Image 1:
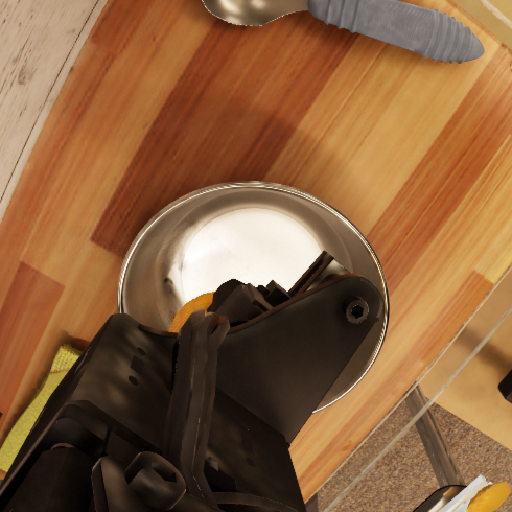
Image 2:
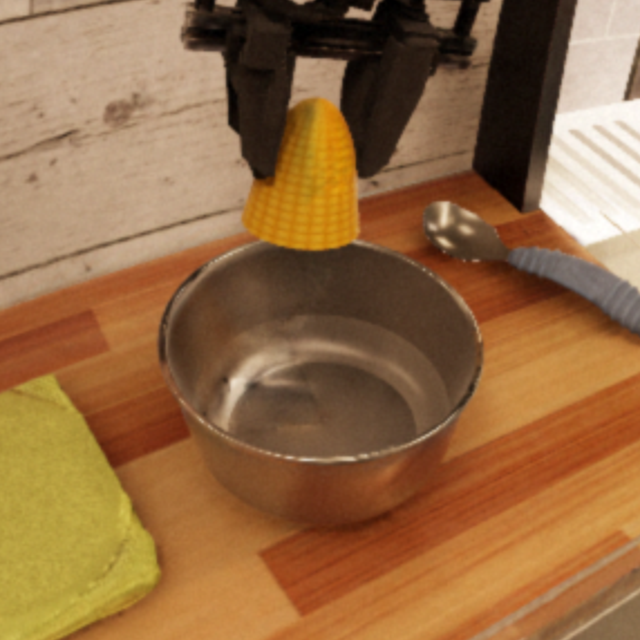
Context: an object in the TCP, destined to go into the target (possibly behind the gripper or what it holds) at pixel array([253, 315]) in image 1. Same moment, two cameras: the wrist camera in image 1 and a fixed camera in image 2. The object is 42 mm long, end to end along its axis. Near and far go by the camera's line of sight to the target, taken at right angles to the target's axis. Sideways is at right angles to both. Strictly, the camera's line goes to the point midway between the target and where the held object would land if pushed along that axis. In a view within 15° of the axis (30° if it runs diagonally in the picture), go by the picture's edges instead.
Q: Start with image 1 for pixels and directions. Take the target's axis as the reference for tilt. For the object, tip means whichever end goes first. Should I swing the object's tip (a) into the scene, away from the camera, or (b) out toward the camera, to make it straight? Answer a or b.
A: b
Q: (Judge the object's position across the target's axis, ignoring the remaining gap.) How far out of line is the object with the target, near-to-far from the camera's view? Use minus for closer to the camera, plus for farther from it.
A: -4 mm
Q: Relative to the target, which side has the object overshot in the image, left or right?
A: Left
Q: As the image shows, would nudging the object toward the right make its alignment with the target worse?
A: No
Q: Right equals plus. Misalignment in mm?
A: -11 mm
